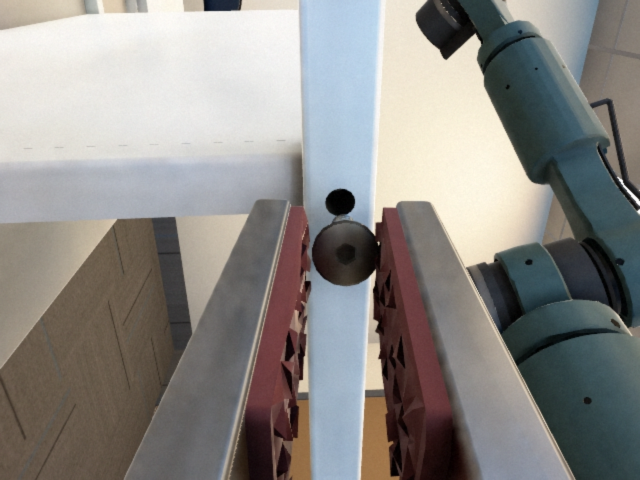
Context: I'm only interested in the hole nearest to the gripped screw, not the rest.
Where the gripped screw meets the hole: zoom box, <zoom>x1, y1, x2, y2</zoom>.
<zoom>230, 170, 430, 370</zoom>
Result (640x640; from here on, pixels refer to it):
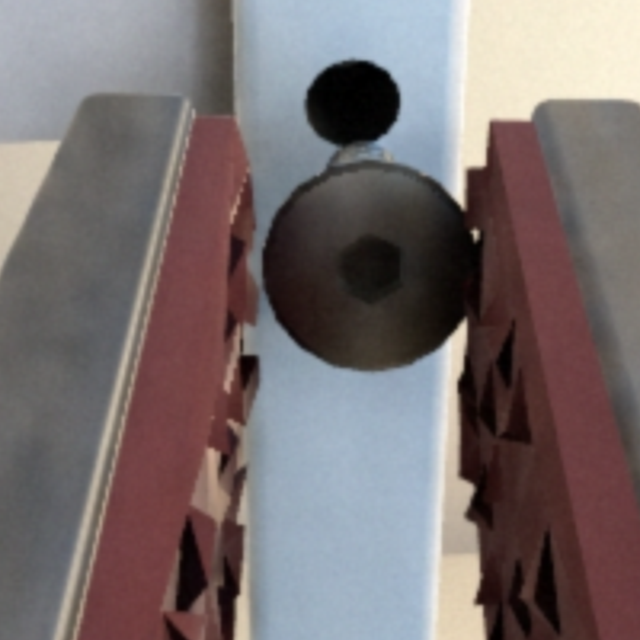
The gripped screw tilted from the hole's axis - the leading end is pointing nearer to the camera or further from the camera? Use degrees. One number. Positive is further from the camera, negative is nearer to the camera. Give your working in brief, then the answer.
Leading end at (361, 176)
20 mm back along its center line: (367, 243)
If it were straight, that would be at (398, 351)
The difference has a component of 102.1 px nearer to the camera
At about 16.24 px/mm, that's 102.1 / 16.24 = 6.3 mm
Its back end leans asin(6.3 / 20) = 18° that way, so its leading end points further from the camera
Answer: 18
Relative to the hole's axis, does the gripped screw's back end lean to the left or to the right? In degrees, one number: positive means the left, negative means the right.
1
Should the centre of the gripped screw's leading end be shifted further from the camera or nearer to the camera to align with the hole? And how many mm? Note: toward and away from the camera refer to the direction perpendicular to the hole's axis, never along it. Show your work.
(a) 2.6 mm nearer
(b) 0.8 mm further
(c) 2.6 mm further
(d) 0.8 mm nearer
Leading end at (361, 176), hole at (352, 104)
Gap along the axis ≈ 5.4 mm
Pushed straight in, it lands at (354, 139)
Its miss has a component of 34.8 px further from the camera
Scale that way ≈ 13.47 px/mm
Offset = 34.8 / 13.47 = 2.6 mm
Answer: a
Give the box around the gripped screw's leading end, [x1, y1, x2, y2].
[324, 139, 398, 213]
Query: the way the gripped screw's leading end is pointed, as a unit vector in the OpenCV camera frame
[0.03, -0.20, 0.98]
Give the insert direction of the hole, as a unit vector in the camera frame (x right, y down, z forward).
[-0.05, -0.49, 0.87]
